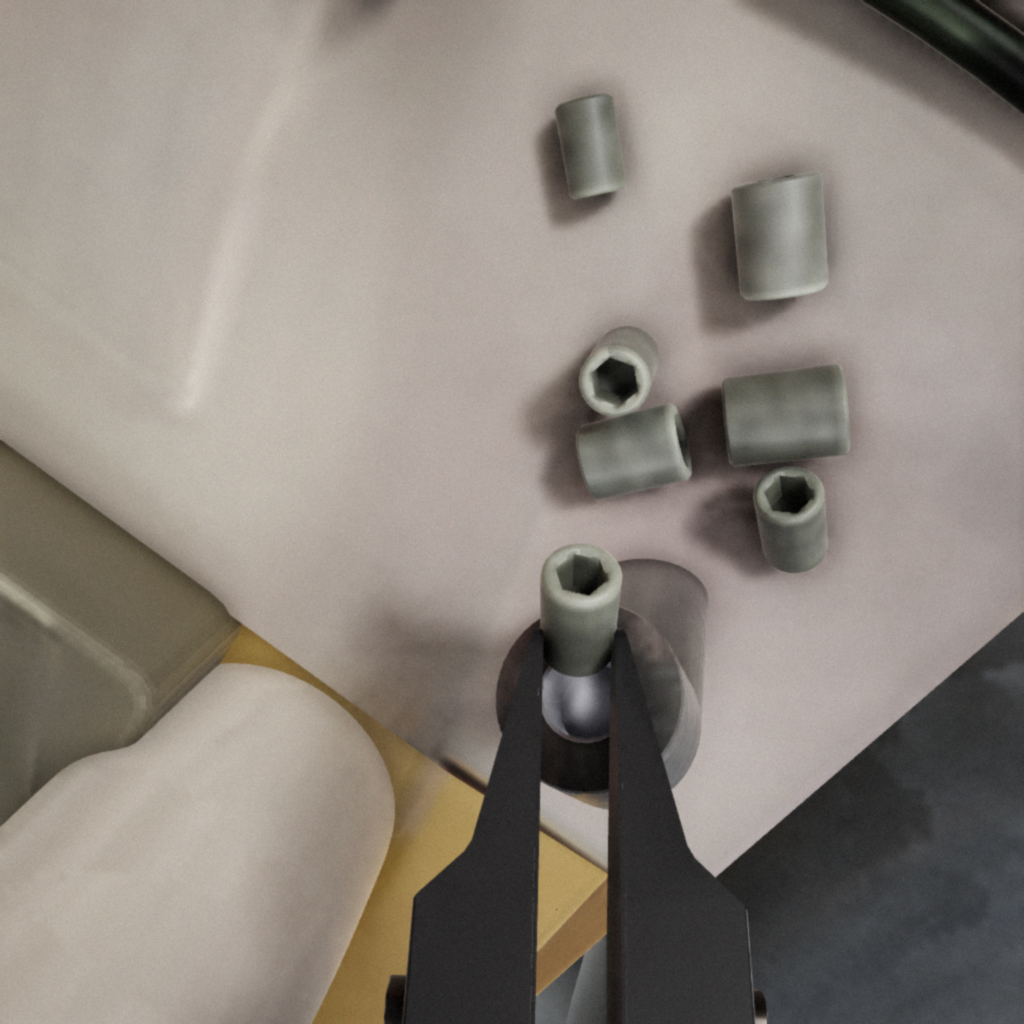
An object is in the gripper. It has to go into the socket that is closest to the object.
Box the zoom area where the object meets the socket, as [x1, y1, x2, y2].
[460, 550, 700, 790]
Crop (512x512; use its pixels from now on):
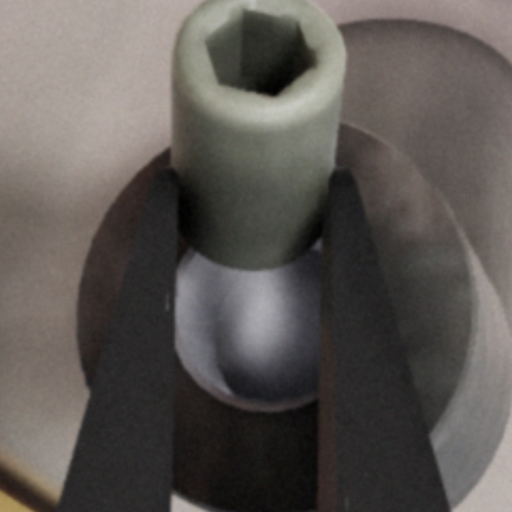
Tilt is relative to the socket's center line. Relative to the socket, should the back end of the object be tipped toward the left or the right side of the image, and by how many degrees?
Toward the left side, 15 degrees
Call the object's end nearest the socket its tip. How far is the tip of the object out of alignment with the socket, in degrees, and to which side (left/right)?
15 degrees, left
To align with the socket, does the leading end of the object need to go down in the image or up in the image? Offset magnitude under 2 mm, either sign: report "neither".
Down
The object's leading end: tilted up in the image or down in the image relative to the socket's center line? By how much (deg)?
17 deg down
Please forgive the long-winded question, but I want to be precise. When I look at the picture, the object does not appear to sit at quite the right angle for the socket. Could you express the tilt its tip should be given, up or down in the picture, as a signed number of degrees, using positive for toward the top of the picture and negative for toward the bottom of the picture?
+17°
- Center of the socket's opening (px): x=268, y=306
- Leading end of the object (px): x=249, y=208
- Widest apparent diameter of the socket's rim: 192 px
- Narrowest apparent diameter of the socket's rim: 184 px
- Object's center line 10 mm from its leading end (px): x=255, y=115
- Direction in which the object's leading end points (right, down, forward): [0.02, 0.66, 0.75]
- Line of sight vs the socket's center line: 17 deg
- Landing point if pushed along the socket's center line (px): x=273, y=234
